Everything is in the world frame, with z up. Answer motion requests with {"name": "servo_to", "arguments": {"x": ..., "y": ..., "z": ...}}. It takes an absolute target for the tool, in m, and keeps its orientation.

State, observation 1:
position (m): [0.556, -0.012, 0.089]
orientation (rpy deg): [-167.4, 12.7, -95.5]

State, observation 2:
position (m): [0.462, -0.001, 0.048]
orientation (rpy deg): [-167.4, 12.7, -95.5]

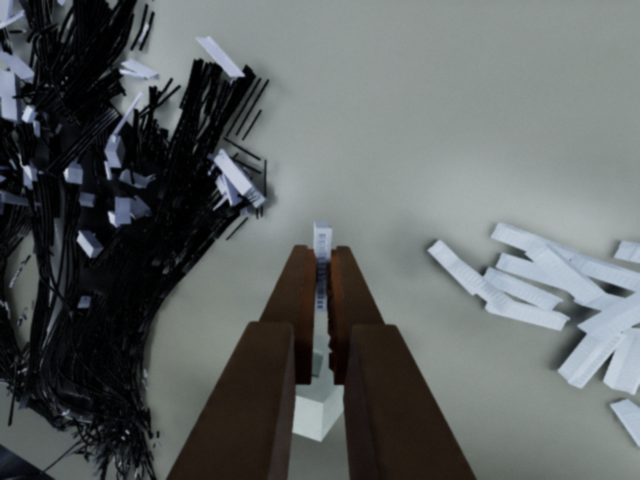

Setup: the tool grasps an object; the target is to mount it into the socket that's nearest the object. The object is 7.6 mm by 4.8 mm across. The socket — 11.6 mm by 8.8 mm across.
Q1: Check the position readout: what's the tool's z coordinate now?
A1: 0.048
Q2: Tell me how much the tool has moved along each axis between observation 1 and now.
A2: [-0.094, 0.011, -0.041]
